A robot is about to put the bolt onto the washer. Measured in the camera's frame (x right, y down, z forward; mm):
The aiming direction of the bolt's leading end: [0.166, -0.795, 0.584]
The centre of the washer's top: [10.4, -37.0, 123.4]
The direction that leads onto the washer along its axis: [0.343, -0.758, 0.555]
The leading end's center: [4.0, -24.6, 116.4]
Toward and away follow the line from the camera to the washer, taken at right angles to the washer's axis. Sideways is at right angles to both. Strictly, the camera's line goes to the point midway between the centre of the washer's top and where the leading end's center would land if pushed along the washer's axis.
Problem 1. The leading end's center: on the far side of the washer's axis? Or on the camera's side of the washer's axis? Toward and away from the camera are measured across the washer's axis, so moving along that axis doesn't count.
far side
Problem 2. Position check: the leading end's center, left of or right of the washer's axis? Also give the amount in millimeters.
0.5 mm left
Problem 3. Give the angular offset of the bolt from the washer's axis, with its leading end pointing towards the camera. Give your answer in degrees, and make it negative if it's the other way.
-3
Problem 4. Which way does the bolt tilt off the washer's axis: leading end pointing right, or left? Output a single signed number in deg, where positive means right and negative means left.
-10
